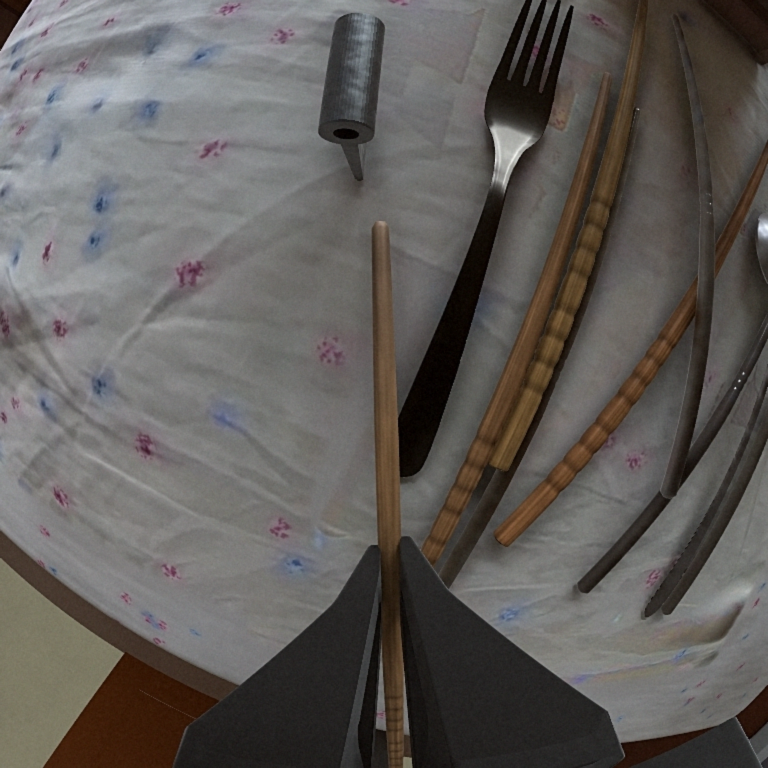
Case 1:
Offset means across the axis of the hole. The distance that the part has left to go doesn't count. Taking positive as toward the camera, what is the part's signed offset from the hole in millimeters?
+3.4 mm
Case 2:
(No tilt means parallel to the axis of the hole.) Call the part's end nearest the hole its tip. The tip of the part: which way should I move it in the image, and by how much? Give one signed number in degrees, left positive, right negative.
-6.0°
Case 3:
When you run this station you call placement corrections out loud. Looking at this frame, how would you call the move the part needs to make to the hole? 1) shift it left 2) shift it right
1
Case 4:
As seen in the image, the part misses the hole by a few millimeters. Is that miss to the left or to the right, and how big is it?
To the right, 9.7 mm
